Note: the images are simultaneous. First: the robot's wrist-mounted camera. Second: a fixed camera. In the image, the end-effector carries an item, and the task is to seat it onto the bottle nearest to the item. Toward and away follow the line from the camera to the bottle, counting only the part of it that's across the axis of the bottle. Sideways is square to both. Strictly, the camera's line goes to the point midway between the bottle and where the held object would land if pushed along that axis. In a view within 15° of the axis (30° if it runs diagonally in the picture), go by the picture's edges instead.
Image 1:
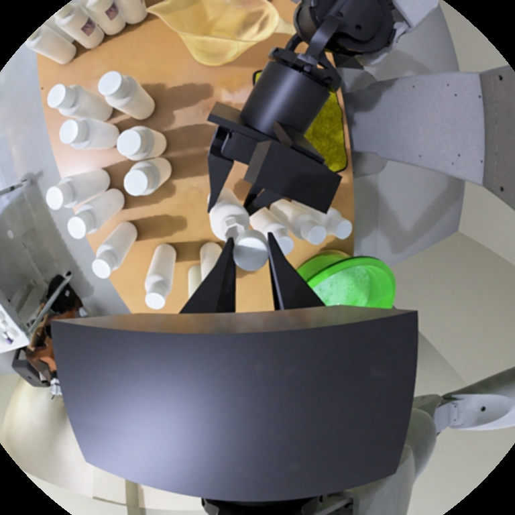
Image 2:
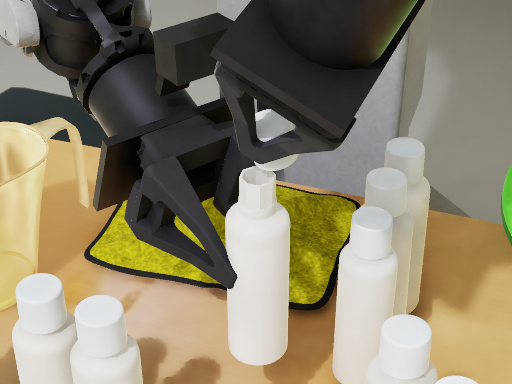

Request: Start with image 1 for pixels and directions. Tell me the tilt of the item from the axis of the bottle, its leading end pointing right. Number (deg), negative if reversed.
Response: 11
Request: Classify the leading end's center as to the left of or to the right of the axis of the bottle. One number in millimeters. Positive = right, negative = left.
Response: 8.0
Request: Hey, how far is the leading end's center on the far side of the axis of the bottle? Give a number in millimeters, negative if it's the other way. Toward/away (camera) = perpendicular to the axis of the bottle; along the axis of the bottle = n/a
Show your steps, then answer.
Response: Image 1: leading end at (251, 244), bottle at (235, 235)
Image 2: leading end at (276, 155), bottle at (257, 176)
Let g be the gap along the axis, d the offset away from image 1's camera, and s the offset to the right in image 1
s ≈ 8.0 mm
In image 1 it looks 11.6 mm out along the axis: 0.4 g + 0.91 d - 0.05 s = 11.6
In image 2 it looks 11.2 mm out along the axis: 0.82 g - 0.09 d + 0.56 s = 11.2
Solving: g = 9.2 mm, d = 9.1 mm
Answer: 9.1
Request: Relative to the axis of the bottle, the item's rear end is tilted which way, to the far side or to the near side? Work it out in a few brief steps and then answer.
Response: Leading end at (251, 244)
20 mm back along its center line: (250, 253)
If it were straight, that would be at (258, 256)
The difference has a component of 5.1 px to the near side
At about 1.24 px/mm, that's 5.1 / 1.24 = 4.1 mm
Its rear end leans asin(4.1 / 20) = 12° that way, so its leading end points to the far side
Answer: Near side
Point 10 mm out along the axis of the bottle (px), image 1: (237, 240)
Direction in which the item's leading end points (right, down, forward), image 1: [0.00, -0.37, 0.93]
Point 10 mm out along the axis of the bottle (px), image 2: (257, 160)
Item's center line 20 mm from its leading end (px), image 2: (268, 127)
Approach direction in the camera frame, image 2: [0.00, 0.81, 0.58]
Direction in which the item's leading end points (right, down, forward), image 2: [0.23, 0.70, 0.68]
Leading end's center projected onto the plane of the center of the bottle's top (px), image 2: (276, 169)
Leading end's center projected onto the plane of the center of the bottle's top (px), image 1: (249, 240)
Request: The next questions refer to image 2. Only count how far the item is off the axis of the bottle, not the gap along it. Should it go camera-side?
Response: Yes.
